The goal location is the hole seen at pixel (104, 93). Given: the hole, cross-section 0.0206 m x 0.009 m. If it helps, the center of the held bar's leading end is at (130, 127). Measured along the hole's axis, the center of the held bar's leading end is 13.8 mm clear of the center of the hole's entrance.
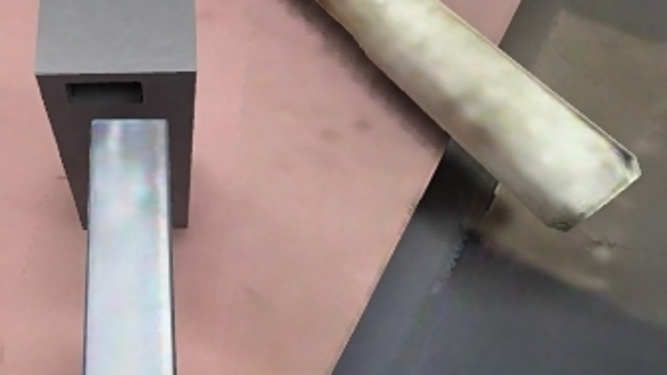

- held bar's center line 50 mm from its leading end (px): (130, 301)
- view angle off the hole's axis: 51.4°
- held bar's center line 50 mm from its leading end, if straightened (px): (127, 310)
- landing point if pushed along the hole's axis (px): (130, 83)
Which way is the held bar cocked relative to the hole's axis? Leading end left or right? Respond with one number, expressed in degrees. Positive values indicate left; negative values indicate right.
0.5
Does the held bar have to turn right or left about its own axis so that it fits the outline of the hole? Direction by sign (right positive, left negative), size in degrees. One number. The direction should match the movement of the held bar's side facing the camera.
-2.3
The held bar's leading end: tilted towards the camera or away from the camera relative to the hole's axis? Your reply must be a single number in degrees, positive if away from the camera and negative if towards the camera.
6.3
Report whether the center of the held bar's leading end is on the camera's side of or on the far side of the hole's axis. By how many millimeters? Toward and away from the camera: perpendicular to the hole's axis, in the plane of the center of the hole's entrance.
camera's side, 4.5 mm
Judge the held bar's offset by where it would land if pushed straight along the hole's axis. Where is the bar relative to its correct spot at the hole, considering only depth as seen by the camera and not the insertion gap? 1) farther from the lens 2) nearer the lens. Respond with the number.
2
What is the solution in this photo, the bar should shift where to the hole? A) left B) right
A
